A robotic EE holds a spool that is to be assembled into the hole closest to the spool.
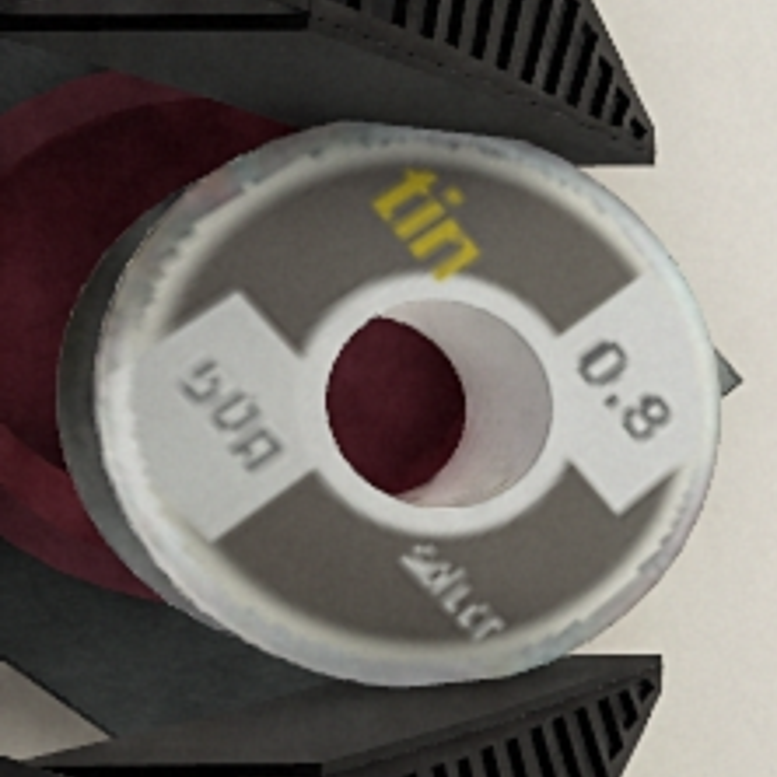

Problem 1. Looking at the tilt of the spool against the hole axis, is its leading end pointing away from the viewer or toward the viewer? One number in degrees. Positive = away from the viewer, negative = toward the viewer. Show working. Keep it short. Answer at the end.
Leading end at (365, 406)
30 mm back along its center line: (443, 410)
If it were straight, that would be at (401, 507)
The difference has a component of 78.7 px toward the viewer
At about 9.32 px/mm, that's 78.7 / 9.32 = 8.4 mm
Its rear end leans asin(8.4 / 30) = 16° that way, so its leading end points away from the viewer
Answer: 16
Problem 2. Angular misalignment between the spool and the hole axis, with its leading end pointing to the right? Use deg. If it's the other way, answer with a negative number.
-11
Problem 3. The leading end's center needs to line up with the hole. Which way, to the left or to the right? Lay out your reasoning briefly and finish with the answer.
Leading end at (365, 406), hole at (250, 348)
Gap along the axis ≈ 16.0 mm
Pushed straight in, it lands at (350, 362)
Its miss has a component of 92.2 px to the right
Scale that way ≈ 9.73 px/mm
Offset = 92.2 / 9.73 = 9.5 mm
Answer: Left
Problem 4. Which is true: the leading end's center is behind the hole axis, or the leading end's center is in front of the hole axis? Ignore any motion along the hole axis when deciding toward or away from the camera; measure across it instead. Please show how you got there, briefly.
Leading end at (365, 406), hole at (250, 348)
Gap along the axis ≈ 16.0 mm
Pushed straight in, it lands at (350, 362)
Its miss has a component of 32.3 px away from the viewer
Scale that way ≈ 8.18 px/mm
Offset = 32.3 / 8.18 = 3.9 mm
Answer: Behind
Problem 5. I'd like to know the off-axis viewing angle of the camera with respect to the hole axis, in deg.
18
